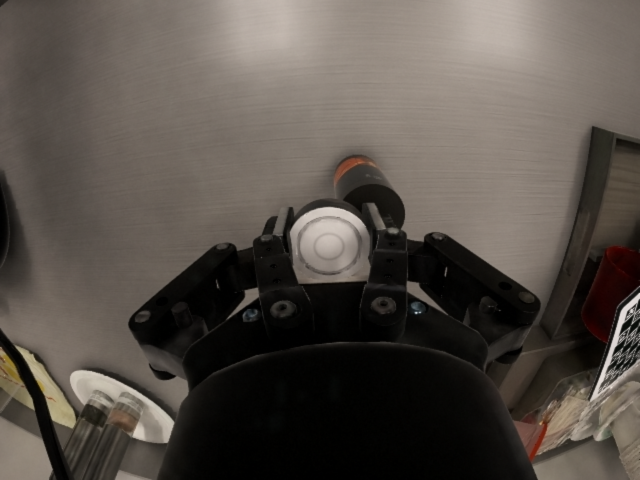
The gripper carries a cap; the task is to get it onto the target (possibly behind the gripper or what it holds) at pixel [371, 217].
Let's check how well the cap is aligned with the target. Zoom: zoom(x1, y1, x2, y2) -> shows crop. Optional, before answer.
zoom(200, 60, 490, 350)
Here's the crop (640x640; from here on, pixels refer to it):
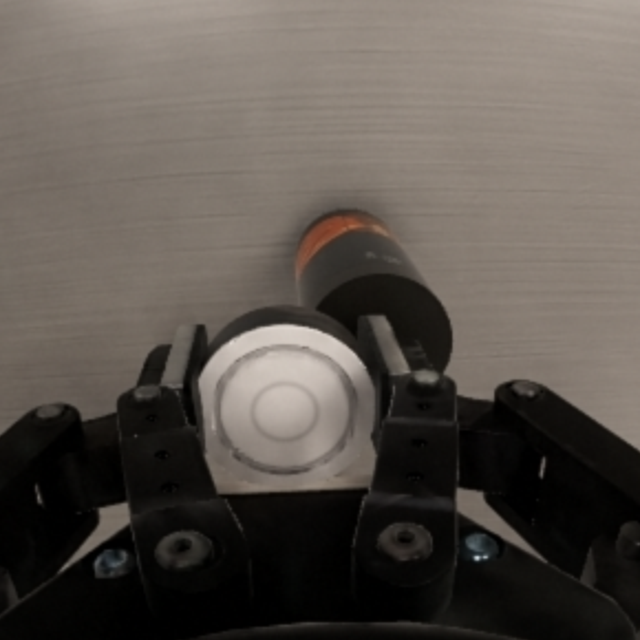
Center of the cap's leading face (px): (284, 386)
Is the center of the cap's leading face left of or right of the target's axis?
Left
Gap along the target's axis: 22.6 mm
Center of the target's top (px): (378, 346)
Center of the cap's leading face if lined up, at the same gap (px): (391, 384)
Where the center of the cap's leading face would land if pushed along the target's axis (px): (283, 348)
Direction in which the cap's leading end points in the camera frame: [0.02, -0.46, 0.89]
